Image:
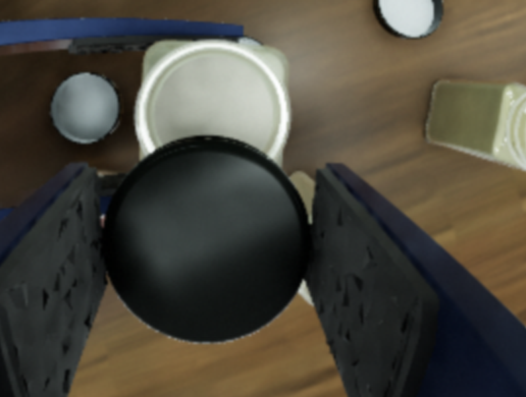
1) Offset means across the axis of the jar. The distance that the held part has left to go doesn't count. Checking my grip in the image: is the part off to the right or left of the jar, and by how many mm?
Left, 1.3 mm
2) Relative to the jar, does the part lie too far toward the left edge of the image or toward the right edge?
It lies too far toward the left edge.
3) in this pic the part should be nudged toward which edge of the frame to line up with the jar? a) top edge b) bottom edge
a
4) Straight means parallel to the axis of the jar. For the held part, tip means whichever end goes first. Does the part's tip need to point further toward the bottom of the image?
No
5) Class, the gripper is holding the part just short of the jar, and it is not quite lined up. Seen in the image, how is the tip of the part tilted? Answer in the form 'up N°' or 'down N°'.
down 5°
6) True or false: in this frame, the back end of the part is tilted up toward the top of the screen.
True
